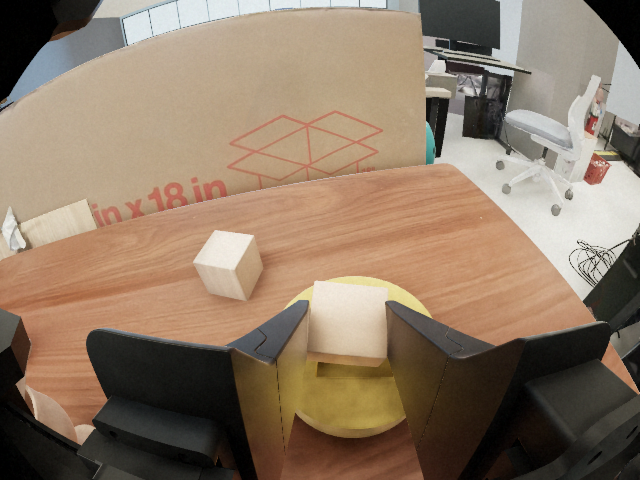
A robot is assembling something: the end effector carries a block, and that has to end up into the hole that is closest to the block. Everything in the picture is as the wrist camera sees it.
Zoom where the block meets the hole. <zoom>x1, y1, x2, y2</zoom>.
<zoom>280, 250, 470, 440</zoom>
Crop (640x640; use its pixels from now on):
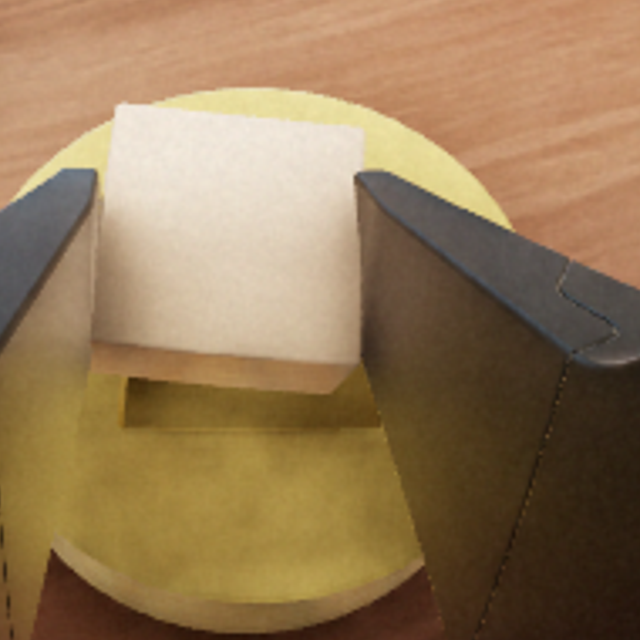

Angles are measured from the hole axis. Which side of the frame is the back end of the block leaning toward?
Right

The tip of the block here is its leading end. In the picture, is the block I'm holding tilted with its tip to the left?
Yes

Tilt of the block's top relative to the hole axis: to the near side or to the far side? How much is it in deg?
Near side, 10°

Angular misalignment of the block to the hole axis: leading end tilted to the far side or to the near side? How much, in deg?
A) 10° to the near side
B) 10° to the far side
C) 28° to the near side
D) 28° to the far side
B

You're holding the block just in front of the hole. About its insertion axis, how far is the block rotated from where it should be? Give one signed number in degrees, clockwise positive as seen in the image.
+4°

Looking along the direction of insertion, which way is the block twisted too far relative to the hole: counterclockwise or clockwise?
clockwise

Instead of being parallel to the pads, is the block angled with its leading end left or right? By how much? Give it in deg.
0°

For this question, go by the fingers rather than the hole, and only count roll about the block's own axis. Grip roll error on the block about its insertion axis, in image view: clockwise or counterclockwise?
clockwise

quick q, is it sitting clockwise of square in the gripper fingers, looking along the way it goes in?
yes

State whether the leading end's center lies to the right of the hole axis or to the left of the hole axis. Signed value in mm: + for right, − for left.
-5

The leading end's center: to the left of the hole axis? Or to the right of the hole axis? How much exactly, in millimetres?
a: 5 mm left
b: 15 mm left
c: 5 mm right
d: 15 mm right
a

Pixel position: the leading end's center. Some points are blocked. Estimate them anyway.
(220, 274)

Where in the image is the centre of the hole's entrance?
(258, 310)

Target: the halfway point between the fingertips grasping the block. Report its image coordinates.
(208, 215)

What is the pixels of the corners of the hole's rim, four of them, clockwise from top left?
(133, 201), (378, 202), (398, 428), (116, 428)

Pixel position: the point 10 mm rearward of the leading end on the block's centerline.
(227, 246)

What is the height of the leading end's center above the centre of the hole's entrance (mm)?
9 mm

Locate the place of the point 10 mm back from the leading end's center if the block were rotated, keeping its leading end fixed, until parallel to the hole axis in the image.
(222, 231)

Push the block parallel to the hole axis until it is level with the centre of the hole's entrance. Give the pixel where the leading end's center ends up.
(218, 306)
